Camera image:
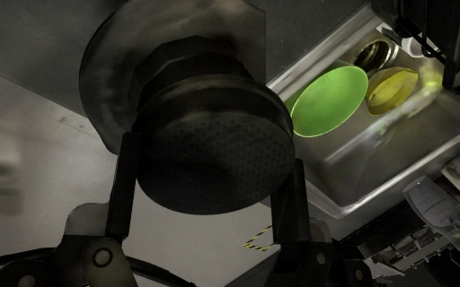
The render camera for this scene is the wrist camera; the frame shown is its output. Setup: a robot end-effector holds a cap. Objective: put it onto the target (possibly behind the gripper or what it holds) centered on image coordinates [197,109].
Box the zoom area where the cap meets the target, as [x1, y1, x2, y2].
[130, 0, 400, 270]
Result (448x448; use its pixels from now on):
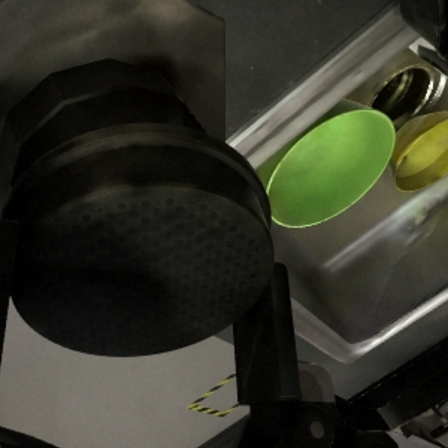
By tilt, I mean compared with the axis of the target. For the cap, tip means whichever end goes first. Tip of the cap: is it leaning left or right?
Right.
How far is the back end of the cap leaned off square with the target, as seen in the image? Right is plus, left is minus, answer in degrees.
-11°
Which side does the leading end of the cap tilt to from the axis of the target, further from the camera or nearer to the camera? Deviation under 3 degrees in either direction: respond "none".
further
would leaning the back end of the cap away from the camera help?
yes
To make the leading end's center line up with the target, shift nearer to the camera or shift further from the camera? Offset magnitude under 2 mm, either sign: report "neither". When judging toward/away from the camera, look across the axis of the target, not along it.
nearer
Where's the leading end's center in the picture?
(137, 237)
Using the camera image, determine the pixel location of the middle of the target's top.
(112, 181)
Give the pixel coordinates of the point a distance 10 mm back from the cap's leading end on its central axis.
(142, 263)
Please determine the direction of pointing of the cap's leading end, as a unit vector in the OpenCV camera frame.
[-0.16, -0.70, 0.70]
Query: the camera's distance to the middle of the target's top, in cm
14.9 cm
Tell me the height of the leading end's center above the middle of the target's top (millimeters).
21.2 mm
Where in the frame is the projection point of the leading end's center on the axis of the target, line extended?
(135, 228)
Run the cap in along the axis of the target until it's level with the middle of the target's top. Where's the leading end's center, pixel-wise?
(115, 190)
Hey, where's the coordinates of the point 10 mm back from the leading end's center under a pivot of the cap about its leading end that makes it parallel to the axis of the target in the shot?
(150, 263)
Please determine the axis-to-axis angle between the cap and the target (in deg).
13 degrees
